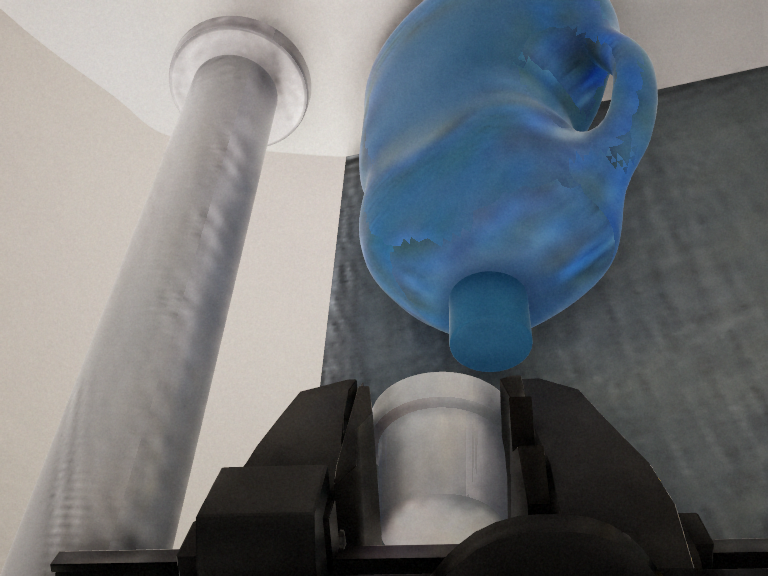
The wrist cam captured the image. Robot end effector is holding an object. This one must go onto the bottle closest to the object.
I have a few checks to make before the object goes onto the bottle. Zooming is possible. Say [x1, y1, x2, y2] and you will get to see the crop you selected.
[280, 246, 610, 576]
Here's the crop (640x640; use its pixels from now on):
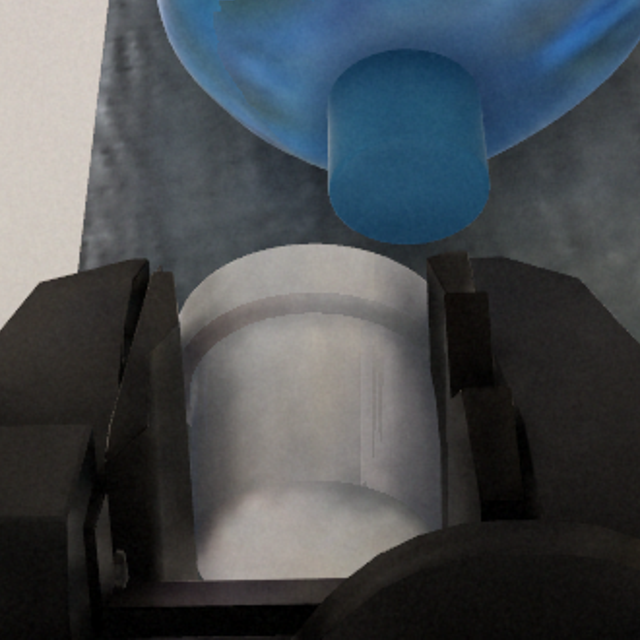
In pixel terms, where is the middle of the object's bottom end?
[314, 339]
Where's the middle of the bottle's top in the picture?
[409, 194]
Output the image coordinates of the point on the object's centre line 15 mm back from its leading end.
[315, 474]
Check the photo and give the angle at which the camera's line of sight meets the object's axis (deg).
48
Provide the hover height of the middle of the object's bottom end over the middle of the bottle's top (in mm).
15
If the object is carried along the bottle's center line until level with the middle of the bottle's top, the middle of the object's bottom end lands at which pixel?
[314, 212]
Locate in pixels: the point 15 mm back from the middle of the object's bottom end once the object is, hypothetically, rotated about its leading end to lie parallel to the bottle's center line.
[315, 482]
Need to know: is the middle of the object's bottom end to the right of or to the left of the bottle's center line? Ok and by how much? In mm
9 mm left
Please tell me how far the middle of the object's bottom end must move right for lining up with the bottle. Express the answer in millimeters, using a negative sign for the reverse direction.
9
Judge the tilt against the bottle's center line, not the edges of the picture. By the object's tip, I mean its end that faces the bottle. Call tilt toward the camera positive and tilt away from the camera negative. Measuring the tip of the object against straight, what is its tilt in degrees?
-4°
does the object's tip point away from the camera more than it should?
yes
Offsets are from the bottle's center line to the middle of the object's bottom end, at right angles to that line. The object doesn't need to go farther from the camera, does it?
No, it doesn't.
